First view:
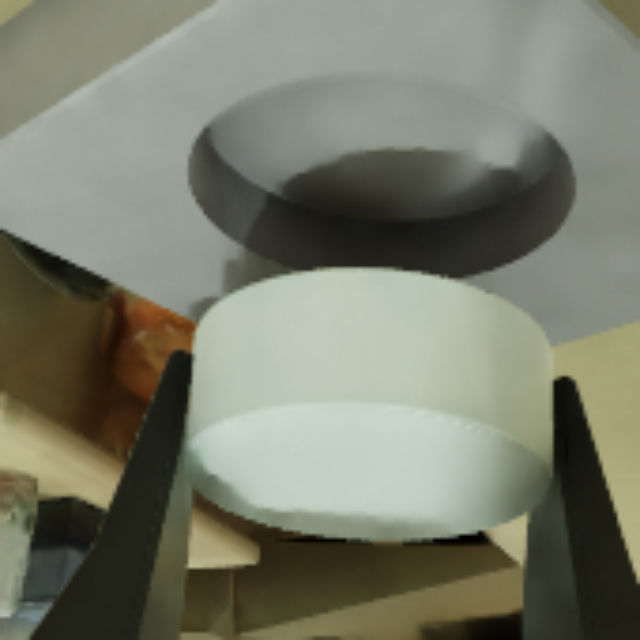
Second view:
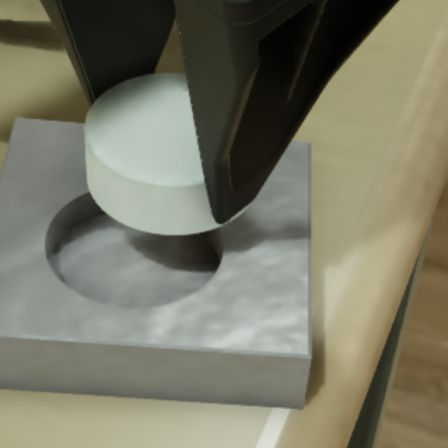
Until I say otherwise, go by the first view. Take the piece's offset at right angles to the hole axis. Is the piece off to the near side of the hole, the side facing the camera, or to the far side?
far
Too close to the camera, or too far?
Too far.
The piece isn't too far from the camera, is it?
Yes, it is.
